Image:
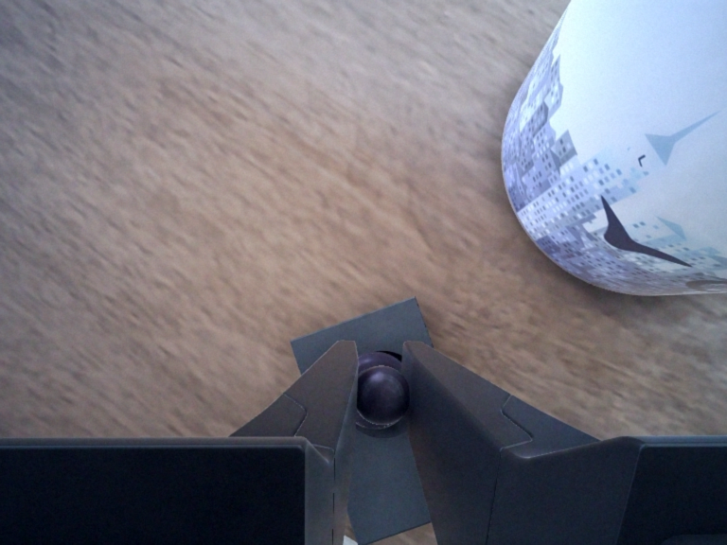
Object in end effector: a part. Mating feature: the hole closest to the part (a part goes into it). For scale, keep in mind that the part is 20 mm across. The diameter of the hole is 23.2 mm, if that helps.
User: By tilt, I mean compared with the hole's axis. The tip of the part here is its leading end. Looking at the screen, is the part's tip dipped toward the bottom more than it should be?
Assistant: Yes
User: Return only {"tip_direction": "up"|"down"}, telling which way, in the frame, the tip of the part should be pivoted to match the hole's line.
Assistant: {"tip_direction": "up"}
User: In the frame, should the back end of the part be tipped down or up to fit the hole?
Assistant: down
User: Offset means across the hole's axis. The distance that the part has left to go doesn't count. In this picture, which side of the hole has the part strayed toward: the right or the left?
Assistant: It has strayed toward the left.
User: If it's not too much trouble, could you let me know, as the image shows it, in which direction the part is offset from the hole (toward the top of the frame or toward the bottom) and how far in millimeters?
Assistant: Toward the top of the frame, 1.4 mm
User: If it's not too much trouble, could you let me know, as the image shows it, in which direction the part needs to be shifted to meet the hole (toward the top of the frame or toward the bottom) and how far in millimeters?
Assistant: Toward the bottom of the frame, 1.4 mm
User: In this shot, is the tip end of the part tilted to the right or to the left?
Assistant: It's tilted to the left.
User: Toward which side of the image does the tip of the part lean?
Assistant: Left
